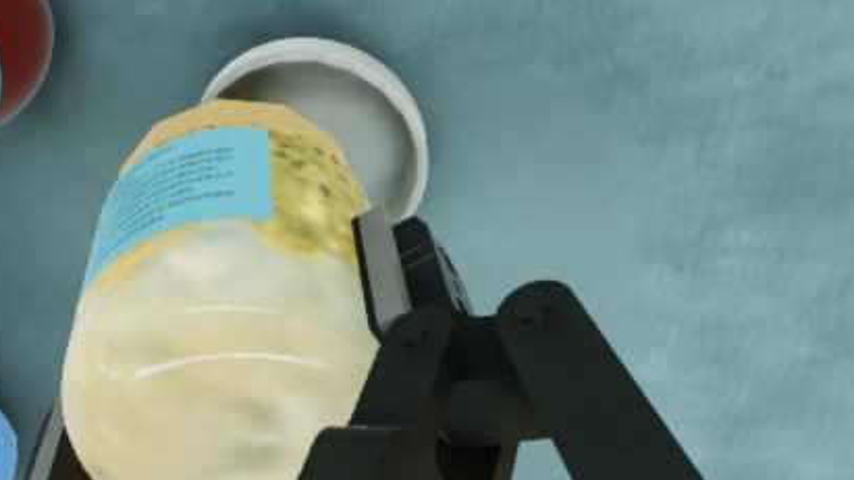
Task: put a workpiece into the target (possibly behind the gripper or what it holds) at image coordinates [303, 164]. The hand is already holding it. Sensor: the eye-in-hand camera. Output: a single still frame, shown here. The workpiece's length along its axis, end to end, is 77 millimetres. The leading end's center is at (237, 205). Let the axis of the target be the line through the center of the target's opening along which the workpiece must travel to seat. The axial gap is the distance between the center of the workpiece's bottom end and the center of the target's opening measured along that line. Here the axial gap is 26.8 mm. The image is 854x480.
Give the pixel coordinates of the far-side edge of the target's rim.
(277, 255)

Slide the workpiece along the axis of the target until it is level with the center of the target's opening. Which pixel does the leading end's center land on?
(253, 158)

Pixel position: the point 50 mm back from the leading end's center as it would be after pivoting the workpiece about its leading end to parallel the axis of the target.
(195, 330)

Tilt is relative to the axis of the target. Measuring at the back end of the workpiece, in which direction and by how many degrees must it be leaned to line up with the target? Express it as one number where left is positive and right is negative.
+10.4°

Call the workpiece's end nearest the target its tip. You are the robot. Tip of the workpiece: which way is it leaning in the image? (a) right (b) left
b
